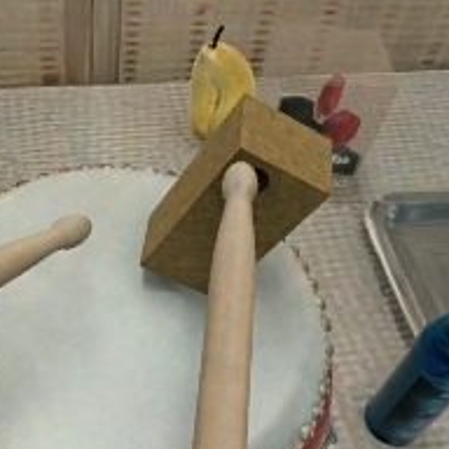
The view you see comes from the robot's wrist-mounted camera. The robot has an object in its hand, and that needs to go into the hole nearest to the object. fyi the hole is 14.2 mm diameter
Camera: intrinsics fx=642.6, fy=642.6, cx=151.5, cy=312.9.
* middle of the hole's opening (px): (251, 181)
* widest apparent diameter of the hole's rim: 36 px
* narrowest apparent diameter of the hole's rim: 26 px
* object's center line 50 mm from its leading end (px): (233, 265)
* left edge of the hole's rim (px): (233, 180)
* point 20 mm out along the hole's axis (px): (249, 217)
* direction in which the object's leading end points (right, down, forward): [0.13, -0.81, 0.57]
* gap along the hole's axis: 1 mm
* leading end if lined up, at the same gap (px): (251, 182)
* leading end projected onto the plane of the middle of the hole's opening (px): (241, 165)
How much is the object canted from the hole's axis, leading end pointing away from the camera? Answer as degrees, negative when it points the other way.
0
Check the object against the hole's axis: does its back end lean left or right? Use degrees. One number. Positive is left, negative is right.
0
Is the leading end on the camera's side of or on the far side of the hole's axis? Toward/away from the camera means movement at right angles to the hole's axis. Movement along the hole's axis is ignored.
camera's side
